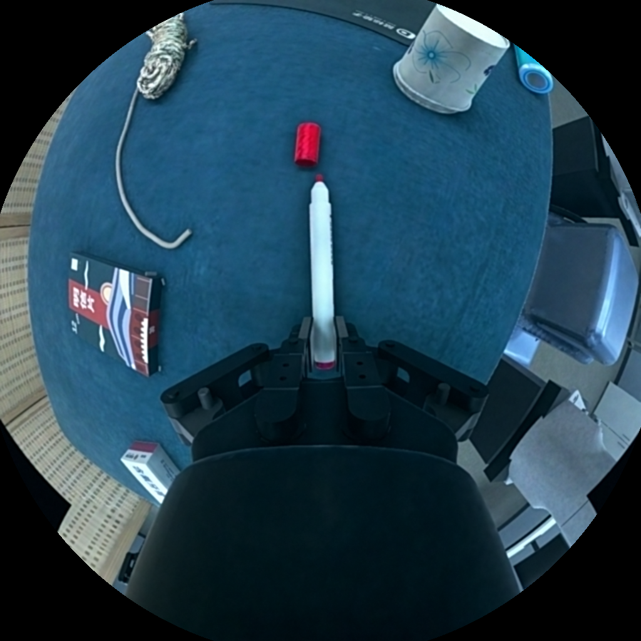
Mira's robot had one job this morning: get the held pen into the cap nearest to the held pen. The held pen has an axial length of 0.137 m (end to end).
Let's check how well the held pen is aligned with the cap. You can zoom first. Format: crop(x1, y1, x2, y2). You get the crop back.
crop(270, 150, 370, 250)
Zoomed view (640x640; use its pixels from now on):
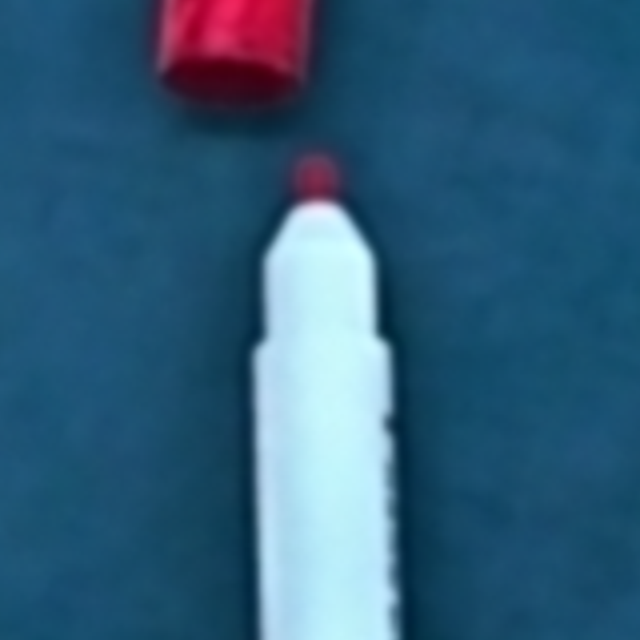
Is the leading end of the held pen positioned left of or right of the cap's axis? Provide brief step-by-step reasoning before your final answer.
Leading end at (315,161), cap at (231,84)
Gap along the axis ≈ 7.3 mm
Pushed straight in, it lands at (320,103)
Its miss has a component of 89.8 px right
Scale that way ≈ 9.06 px/mm
Offset = 89.8 / 9.06 = 9.9 mm
=> Right
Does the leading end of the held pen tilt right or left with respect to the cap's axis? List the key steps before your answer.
Leading end at (315,161)
50 mm back along its center line: (328,581)
If it were straight, that would be at (286,589)
The difference has a component of 38.3 px right
At about 9.3 px/mm, that's 38.3 / 9.3 = 4.1 mm
Its rear end leans asin(4.1 / 50) = 5° that way, so its leading end points left
=> Left
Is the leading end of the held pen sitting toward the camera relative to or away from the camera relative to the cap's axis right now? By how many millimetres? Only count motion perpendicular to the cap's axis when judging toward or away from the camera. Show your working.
Leading end at (315,161), cap at (231,84)
Gap along the axis ≈ 7.3 mm
Pushed straight in, it lands at (320,103)
Its miss has a component of 13.1 px away from the camera
Scale that way ≈ 3.12 px/mm
Offset = 13.1 / 3.12 = 4.2 mm
=> Away, 4.2 mm
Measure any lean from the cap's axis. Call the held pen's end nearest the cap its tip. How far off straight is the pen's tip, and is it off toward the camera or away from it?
9°, away from the camera
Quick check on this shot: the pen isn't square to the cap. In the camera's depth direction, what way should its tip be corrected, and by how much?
Toward the camera, 9°
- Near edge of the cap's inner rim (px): (231,61)
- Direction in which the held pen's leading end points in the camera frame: [-0.03, -0.99, -0.13]
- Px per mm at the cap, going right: 9.2
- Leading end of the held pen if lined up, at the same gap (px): (226,143)
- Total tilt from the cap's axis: 10°
